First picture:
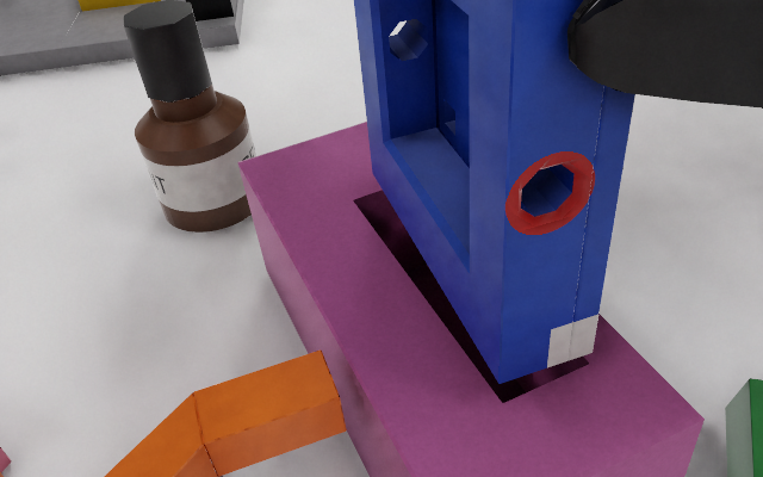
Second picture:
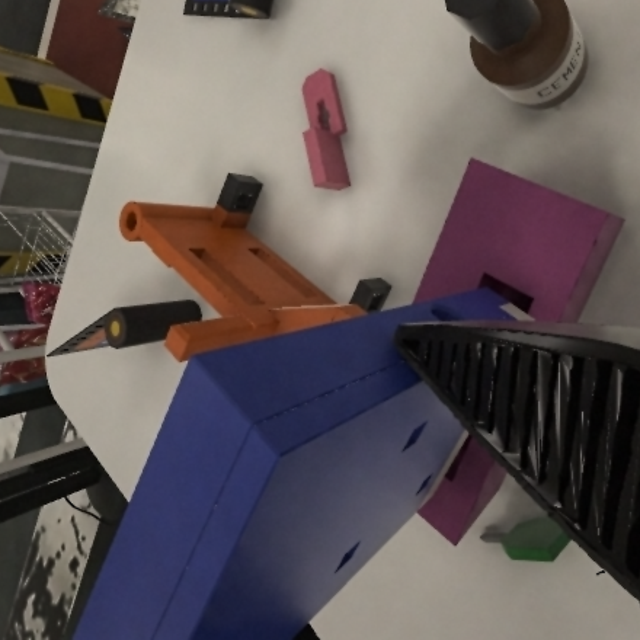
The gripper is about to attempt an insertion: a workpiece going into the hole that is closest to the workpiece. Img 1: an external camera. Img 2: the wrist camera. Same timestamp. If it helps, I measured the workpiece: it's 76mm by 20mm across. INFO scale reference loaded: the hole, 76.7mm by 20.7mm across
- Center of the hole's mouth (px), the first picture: [453, 269]
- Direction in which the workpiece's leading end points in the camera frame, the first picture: [0.08, 0.76, 0.64]
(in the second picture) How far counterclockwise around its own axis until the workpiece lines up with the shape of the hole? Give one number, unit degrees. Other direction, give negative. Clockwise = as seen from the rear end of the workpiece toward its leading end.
+6
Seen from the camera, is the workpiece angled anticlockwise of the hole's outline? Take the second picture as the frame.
No
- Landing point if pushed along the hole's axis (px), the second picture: [468, 386]
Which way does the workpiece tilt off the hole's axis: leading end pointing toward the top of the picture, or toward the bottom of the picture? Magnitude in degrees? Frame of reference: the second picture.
0°
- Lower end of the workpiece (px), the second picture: [459, 393]
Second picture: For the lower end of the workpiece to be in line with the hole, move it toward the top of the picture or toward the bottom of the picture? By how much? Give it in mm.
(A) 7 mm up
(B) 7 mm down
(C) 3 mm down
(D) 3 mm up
D
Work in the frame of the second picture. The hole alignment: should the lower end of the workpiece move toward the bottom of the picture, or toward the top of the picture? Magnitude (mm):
3 mm up
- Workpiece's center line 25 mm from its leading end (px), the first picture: [464, 158]
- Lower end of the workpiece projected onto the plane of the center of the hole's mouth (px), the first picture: [465, 274]
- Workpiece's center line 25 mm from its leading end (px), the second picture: [424, 416]
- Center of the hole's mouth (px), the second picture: [467, 378]
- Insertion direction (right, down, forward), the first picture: [0.09, 0.76, 0.64]
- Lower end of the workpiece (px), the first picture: [465, 249]
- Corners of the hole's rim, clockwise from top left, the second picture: [483, 271], [534, 298], [451, 482], [409, 448]
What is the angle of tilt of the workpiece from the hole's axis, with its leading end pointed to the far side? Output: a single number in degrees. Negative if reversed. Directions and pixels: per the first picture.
0
